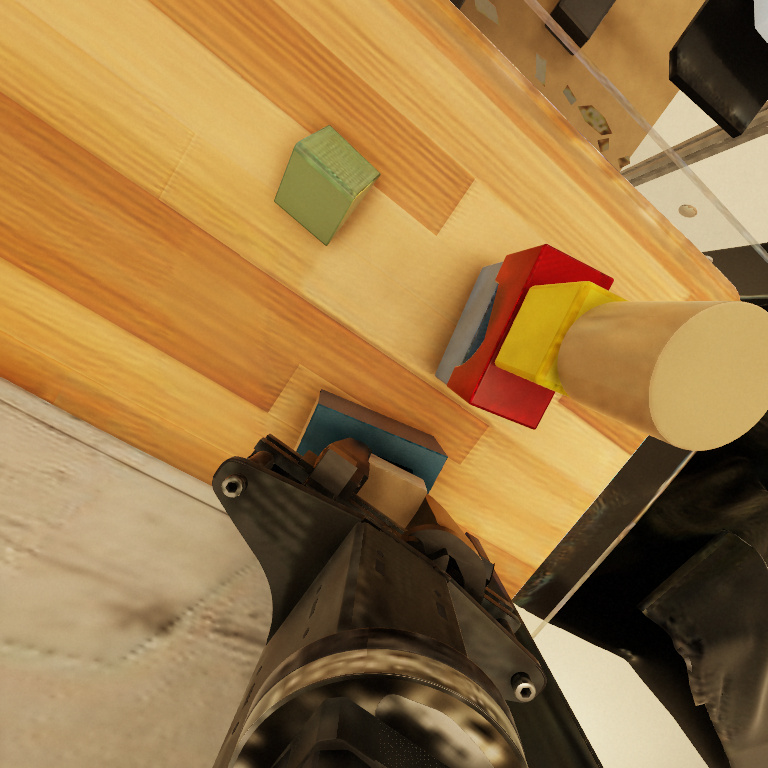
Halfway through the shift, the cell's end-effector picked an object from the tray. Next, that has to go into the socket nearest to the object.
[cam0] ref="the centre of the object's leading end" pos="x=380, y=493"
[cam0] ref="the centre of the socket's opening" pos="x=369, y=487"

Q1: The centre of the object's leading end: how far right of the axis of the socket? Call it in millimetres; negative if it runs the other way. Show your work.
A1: Leading end at x=380, y=493, socket at x=369, y=487
Gap along the axis ≈ 5.5 mm
Pushed straight in, it lands at x=379, y=487
Its miss has a component of 9.6 px right
Scale that way ≈ 2.15 px/mm
Offset = 9.6 / 2.15 = 4.5 mm
So: 4.5

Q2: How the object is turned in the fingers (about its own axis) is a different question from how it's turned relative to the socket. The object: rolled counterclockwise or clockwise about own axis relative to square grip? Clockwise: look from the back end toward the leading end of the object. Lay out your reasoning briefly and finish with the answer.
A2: Across its leading end, its midline runs from x=351, y=478 to x=409, y=508
Square in the fingers, that would run from x=354, y=474 to x=407, y=512
So it's rolled about 8° counterclockwise
So: Counterclockwise

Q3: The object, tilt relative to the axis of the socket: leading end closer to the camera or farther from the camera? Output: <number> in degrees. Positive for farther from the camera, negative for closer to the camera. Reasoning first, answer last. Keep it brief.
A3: Leading end at x=380, y=493
10 mm back along its center line: x=380, y=502
If it were straight, that would be at x=383, y=506
The difference has a component of 3.7 px closer to the camera
At about 2.09 px/mm, that's 3.7 / 2.09 = 1.8 mm
Its back end leans asin(1.8 / 10) = 10° that way, so its leading end points farther from the camera
So: 10

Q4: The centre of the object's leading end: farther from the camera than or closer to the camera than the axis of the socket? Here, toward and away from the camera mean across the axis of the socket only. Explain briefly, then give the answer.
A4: Leading end at x=380, y=493, socket at x=369, y=487
Gap along the axis ≈ 5.5 mm
Pushed straight in, it lands at x=379, y=487
Its miss has a component of 2.2 px farther from the camera
Scale that way ≈ 1.93 px/mm
Offset = 2.2 / 1.93 = 1.1 mm
So: Farther

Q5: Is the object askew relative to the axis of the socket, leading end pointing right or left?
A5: Right

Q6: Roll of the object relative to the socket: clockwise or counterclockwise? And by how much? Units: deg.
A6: Clockwise, 2°

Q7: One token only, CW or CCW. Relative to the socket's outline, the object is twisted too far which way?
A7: CW
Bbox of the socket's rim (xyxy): [324, 446, 414, 525]
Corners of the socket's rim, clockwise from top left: x=352, y=446, x=414, y=470, x=385, y=525, x=324, y=504
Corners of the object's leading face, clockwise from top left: x=366, y=450, x=425, y=480, x=394, y=536, x=336, y=507
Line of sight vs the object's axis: 22°
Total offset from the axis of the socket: 4.6 mm
